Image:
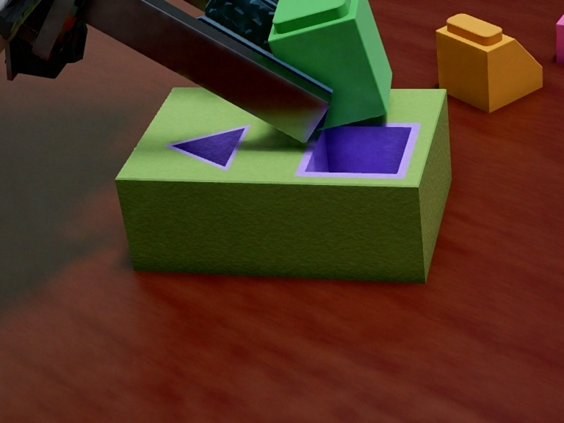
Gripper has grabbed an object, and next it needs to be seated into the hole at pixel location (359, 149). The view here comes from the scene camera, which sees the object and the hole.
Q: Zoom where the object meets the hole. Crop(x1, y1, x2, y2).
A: crop(210, 10, 510, 310)
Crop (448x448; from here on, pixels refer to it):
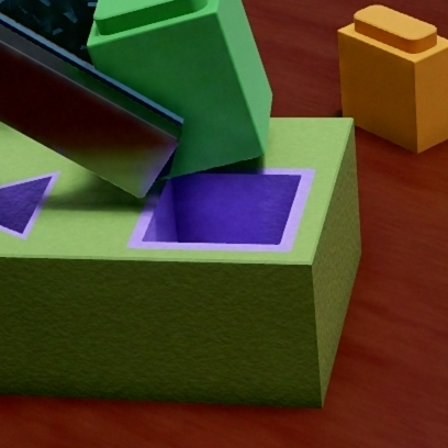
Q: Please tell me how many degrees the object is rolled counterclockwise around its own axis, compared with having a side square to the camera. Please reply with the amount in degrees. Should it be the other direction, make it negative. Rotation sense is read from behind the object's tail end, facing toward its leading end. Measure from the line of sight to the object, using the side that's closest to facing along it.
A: -14
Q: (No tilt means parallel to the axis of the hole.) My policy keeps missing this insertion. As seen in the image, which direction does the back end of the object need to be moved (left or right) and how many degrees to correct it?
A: Right, 12 degrees
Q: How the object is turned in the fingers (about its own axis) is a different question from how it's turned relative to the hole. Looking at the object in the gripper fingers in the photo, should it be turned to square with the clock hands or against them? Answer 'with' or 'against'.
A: with
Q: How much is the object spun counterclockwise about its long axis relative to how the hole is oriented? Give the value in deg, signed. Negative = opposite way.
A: 7
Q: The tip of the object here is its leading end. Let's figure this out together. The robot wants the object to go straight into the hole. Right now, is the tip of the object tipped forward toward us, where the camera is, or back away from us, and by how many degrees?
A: Forward toward us, 2 degrees.
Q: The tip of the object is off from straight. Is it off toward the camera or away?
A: toward
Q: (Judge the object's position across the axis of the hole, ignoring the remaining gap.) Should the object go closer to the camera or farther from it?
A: Closer
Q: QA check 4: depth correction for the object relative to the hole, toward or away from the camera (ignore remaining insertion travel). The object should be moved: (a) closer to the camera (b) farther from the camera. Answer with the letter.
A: a
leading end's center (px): [206, 139]
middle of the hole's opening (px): [223, 207]
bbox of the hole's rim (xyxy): [141, 173, 301, 244]
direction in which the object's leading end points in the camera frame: [0.33, 0.81, 0.48]
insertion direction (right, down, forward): [0.12, 0.84, 0.53]
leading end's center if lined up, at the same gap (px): [221, 186]
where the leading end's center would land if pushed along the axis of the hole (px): [209, 160]
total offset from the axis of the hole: 24.0 mm
